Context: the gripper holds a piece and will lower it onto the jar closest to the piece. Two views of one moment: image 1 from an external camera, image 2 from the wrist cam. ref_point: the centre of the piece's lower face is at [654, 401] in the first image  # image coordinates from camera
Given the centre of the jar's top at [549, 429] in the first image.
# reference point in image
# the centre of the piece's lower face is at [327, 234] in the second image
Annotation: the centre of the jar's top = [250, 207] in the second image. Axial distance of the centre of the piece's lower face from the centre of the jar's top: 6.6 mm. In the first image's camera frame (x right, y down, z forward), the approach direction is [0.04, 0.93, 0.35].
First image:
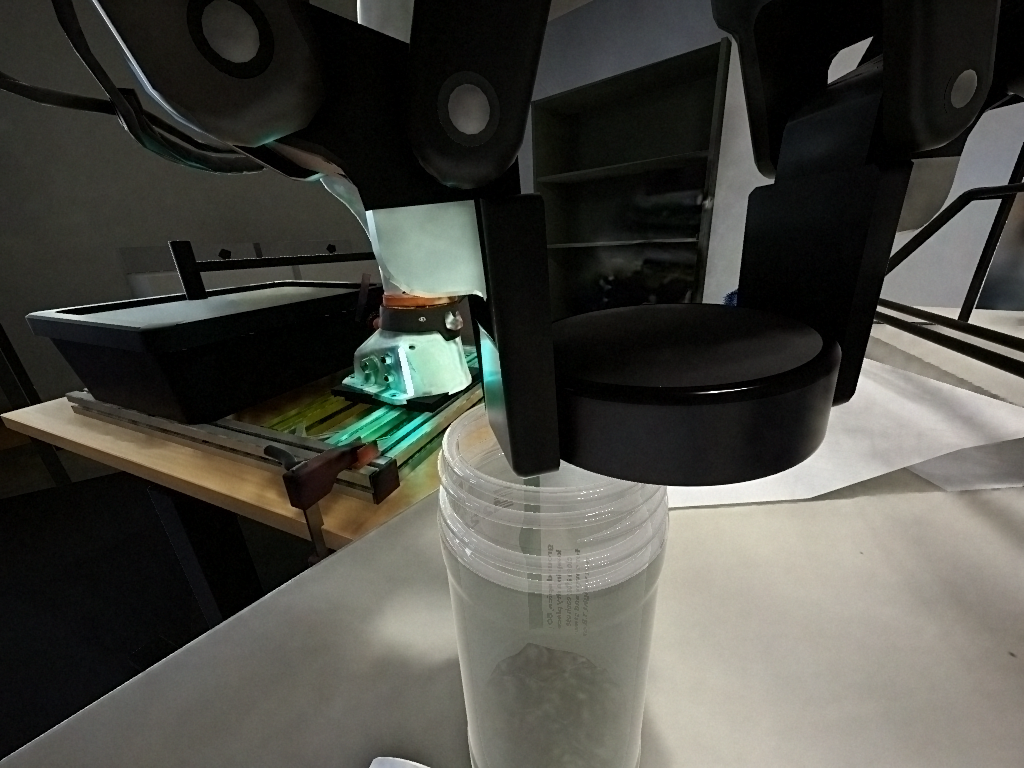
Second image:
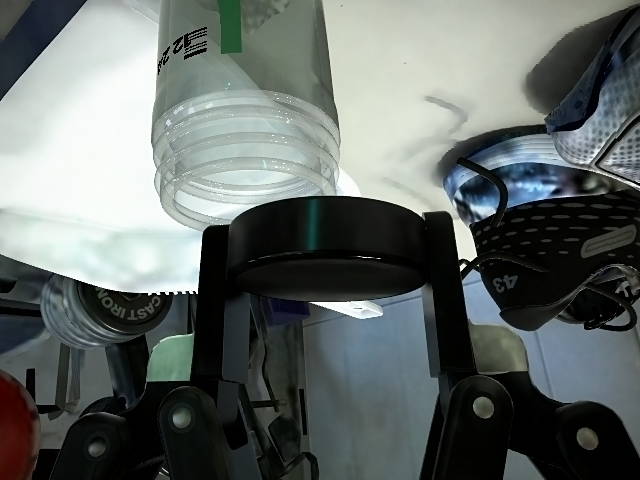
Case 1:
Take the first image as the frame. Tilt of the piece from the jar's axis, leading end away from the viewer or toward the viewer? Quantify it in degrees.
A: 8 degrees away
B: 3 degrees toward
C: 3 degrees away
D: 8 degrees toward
C

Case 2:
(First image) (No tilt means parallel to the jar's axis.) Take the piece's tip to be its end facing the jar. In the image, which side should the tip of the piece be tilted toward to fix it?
Left

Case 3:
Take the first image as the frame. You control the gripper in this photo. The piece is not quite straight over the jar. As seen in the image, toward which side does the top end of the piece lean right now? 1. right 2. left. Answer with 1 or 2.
2
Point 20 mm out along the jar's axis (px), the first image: [548, 331]
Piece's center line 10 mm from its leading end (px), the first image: [655, 350]
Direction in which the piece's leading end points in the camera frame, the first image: [0.12, 0.92, 0.38]
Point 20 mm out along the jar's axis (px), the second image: [253, 285]
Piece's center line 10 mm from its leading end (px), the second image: [328, 272]
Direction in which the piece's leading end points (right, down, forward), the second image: [0.00, -0.95, 0.32]
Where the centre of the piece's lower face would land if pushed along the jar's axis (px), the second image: [325, 211]
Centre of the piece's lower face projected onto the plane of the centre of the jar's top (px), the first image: [651, 433]
